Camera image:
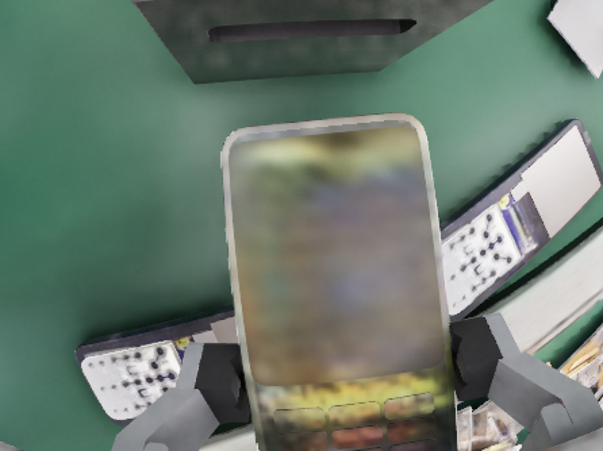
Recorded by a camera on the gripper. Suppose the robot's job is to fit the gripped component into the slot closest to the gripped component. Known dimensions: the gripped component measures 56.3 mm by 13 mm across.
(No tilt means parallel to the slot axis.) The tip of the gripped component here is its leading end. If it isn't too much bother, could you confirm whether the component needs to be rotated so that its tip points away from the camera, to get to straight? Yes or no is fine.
No
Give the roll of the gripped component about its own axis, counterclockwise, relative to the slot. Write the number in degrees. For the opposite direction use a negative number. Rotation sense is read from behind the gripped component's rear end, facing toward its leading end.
10
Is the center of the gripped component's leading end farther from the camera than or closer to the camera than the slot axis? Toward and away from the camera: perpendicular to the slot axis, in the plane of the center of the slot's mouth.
farther
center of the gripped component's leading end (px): (321, 121)
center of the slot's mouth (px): (313, 29)
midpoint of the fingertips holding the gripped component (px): (345, 346)
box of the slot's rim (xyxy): [204, 19, 422, 43]
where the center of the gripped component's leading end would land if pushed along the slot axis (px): (312, 32)
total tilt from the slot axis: 11°
